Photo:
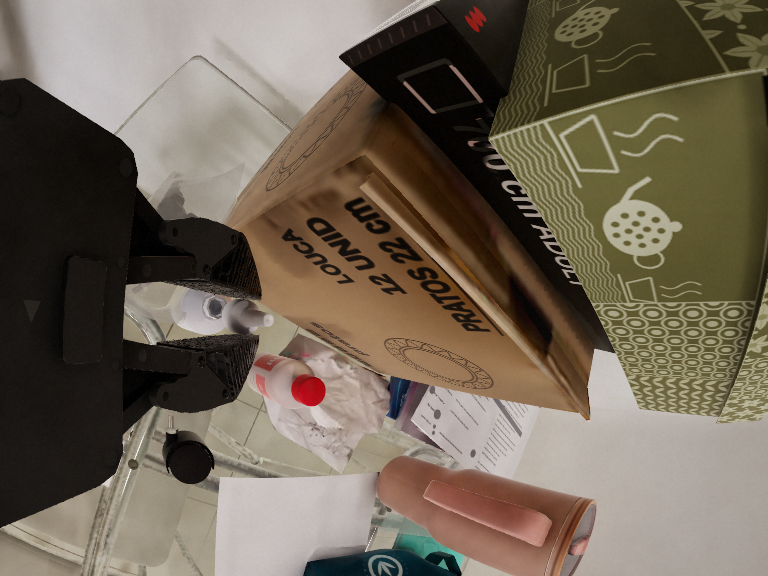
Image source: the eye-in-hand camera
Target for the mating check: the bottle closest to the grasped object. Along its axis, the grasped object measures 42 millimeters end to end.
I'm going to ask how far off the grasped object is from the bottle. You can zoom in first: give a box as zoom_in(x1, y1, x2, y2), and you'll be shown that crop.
zoom_in(170, 260, 270, 360)
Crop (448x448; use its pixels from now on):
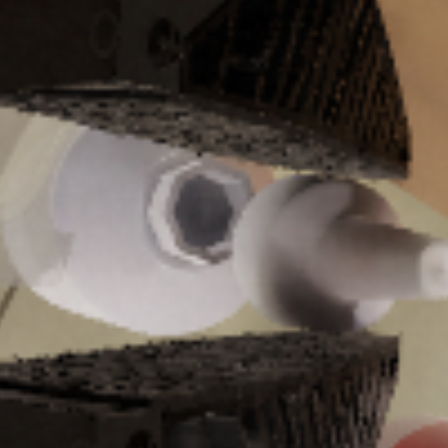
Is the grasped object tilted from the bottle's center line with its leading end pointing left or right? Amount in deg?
Left, 5 deg
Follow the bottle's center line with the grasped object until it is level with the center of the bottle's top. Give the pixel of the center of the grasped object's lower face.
(250, 249)
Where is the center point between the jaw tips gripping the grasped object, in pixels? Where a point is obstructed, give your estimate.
(372, 256)
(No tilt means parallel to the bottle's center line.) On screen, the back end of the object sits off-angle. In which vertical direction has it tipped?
Down
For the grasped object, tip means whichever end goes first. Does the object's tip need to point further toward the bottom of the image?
Yes
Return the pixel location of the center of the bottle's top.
(212, 211)
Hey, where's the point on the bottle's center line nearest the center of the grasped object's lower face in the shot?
(258, 209)
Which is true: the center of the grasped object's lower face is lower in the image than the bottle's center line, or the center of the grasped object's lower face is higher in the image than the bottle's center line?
Lower
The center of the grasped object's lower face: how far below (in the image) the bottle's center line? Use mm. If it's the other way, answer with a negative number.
+5.2
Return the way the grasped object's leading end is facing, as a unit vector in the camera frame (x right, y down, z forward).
[-0.71, 0.02, 0.71]
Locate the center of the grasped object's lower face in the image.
(299, 251)
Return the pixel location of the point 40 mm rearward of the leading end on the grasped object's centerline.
(435, 267)
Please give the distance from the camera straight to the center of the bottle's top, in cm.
23.1 cm
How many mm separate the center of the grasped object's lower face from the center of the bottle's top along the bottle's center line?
Can't tell exactly when looking along the axis: about 9 to 33 mm. A look from the side would settle it.
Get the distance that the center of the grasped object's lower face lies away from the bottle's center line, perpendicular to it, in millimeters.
7.6 mm
